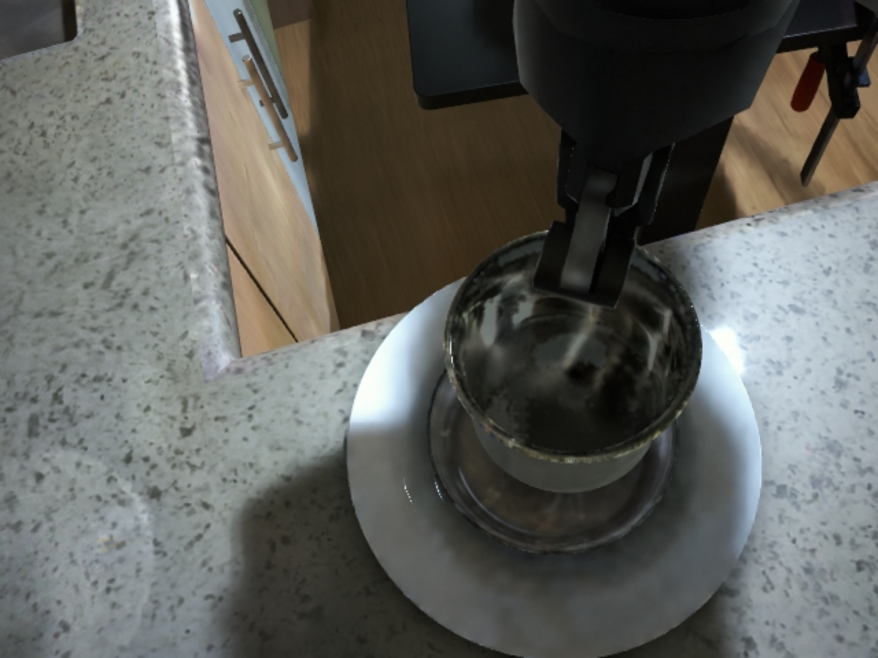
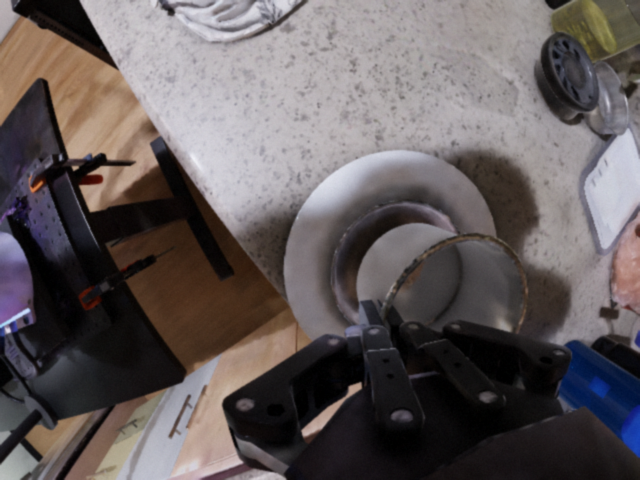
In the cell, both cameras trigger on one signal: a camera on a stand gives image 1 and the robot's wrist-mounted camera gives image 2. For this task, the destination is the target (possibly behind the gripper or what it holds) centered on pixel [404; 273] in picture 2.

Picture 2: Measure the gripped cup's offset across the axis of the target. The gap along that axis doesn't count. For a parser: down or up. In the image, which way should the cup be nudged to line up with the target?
down
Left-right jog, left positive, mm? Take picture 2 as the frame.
-4.7 mm
